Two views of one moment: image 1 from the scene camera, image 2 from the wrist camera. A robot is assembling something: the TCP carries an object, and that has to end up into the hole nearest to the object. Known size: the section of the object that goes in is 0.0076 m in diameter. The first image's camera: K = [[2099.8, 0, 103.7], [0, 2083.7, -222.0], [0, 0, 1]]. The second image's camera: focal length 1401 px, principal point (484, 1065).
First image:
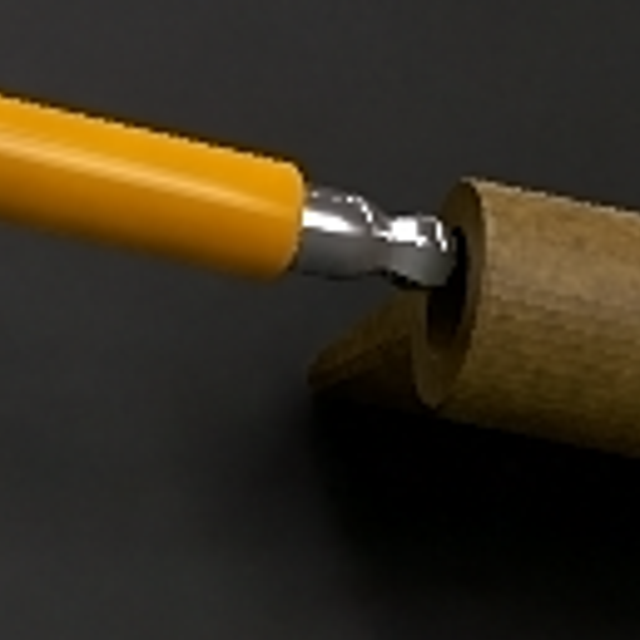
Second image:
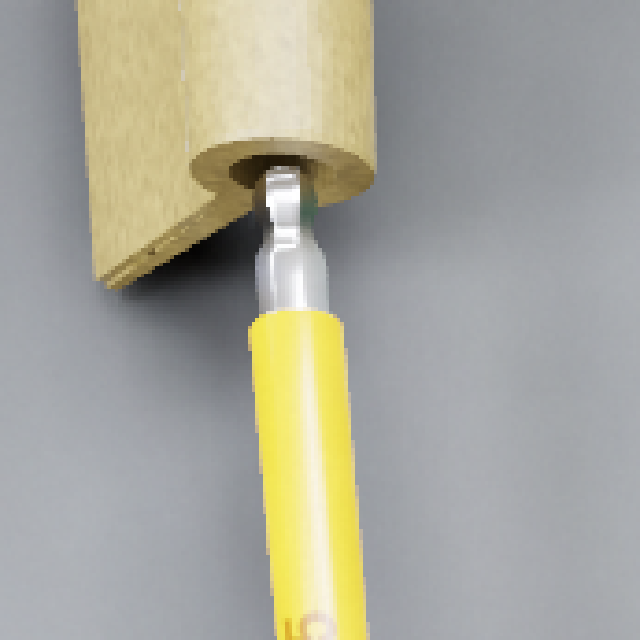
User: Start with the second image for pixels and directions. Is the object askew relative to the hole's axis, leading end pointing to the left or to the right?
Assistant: Left
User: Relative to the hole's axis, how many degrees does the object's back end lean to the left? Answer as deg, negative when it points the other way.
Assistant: -3.1
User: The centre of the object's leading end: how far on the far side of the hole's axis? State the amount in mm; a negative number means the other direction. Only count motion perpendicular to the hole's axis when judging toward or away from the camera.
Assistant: -3.0
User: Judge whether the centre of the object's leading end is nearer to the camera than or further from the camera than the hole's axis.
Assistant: Nearer
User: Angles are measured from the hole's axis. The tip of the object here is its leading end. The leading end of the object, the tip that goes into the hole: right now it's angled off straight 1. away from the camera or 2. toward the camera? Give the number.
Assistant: 1
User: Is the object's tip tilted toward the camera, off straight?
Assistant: No.
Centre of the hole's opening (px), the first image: (447, 291)
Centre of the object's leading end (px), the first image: (446, 260)
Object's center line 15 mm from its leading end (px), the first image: (230, 211)
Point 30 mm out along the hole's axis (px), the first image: (5, 200)
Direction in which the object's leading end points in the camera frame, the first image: [0.95, 0.25, 0.17]
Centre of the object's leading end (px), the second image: (282, 175)
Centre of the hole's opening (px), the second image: (282, 174)
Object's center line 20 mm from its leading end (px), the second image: (306, 438)
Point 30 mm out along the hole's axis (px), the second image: (297, 560)
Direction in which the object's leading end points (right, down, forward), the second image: [-0.07, -0.98, -0.16]
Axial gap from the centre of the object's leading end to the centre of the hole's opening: 1.0 mm
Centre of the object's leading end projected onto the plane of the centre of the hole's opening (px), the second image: (282, 160)
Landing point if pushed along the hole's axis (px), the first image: (461, 263)
